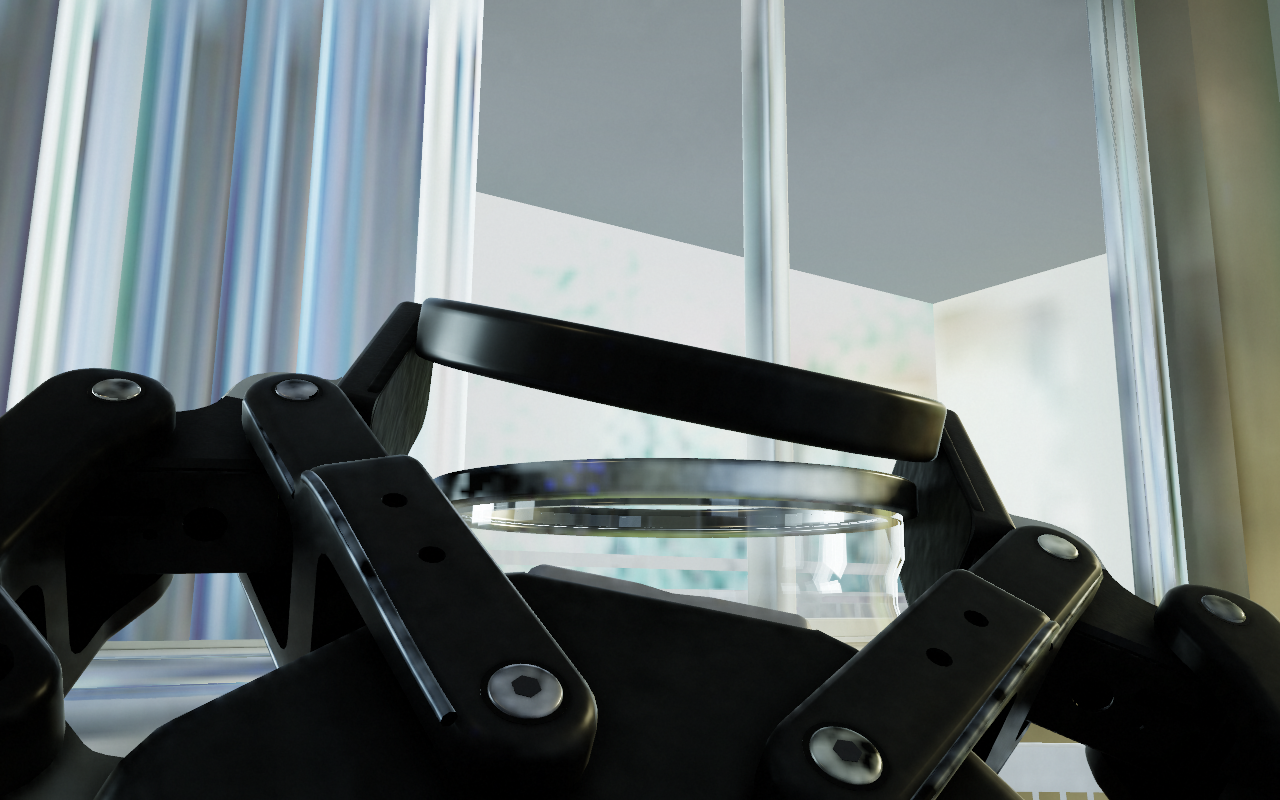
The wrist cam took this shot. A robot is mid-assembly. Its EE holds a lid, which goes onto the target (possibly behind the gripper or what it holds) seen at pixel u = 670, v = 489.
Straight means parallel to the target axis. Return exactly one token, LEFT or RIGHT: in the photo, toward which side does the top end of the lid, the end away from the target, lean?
RIGHT

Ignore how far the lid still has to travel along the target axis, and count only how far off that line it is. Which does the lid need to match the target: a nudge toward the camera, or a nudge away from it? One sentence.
It needs a nudge away from the camera.

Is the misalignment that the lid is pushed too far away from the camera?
No

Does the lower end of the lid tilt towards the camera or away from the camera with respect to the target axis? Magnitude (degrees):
away, 13°

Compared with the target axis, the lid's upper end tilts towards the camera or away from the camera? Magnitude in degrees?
towards, 13°
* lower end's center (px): (672, 406)
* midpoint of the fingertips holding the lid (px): (670, 380)
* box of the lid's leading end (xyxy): [412, 354, 934, 464]
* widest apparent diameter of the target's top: 489 px
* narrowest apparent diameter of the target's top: 53 px
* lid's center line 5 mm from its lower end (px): (678, 375)
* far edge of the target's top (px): (670, 510)
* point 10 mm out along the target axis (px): (670, 427)
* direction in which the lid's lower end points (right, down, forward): [-0.20, 0.98, 0.04]
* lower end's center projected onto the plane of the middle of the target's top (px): (671, 486)
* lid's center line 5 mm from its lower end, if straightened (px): (672, 375)
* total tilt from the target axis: 17°
